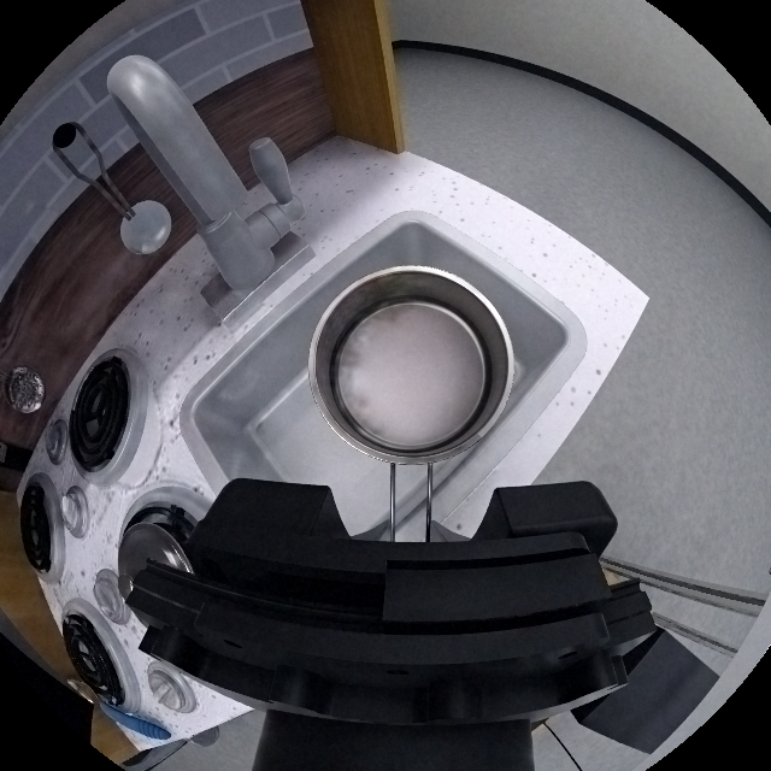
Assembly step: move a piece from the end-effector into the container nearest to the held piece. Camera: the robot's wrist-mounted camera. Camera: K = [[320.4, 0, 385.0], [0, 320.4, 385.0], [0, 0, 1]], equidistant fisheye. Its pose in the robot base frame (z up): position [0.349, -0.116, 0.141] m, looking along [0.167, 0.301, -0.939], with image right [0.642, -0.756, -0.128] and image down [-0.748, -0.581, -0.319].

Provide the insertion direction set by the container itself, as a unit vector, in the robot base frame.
[0.00, 0.00, -1.00]
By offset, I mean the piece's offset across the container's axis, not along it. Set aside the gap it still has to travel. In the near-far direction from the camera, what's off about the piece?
It's too near the camera.
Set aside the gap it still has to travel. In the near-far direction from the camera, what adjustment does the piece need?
Move it farther from the camera.
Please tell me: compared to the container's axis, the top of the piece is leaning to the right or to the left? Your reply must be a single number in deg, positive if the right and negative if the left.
1
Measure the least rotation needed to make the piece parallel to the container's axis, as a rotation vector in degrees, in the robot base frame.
[-7, 4, 0]
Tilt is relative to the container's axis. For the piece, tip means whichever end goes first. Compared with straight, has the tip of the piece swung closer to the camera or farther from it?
farther
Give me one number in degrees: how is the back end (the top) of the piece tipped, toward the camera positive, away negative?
+8°
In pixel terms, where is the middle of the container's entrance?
[368, 373]
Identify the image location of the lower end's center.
[411, 371]
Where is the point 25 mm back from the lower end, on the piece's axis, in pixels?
[411, 359]
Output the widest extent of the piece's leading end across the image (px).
154 px
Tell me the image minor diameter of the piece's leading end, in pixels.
149 px
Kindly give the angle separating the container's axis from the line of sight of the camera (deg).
23°
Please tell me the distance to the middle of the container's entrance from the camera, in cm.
19.8 cm
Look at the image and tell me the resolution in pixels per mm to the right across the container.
1.6
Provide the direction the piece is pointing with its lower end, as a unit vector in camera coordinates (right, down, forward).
[0.07, 0.19, 0.98]
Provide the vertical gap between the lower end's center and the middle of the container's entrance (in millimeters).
19.0 mm
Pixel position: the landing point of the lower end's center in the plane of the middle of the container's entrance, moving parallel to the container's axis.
[412, 382]
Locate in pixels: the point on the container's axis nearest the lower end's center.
[362, 361]
